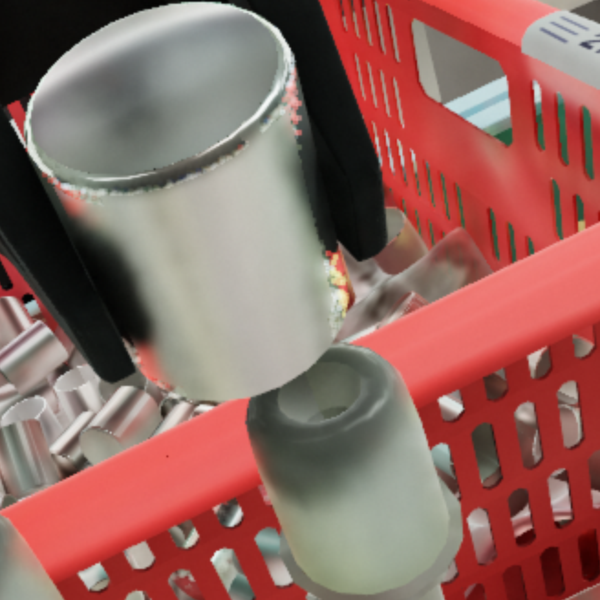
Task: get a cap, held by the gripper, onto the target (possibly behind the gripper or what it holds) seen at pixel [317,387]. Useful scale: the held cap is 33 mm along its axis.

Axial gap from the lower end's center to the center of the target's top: 15.5 mm
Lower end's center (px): (233, 306)
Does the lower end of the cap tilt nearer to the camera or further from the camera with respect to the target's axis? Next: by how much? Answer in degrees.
Further, 14°
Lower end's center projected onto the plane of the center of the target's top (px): (273, 404)
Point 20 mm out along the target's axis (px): (268, 254)
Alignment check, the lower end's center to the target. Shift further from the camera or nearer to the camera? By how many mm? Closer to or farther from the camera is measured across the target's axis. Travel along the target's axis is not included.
Further, 0.3 mm
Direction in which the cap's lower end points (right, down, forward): [0.30, 0.63, 0.72]
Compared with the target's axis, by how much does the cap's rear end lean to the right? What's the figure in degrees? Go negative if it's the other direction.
1
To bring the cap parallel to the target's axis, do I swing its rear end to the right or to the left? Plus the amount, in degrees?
Left, 1°
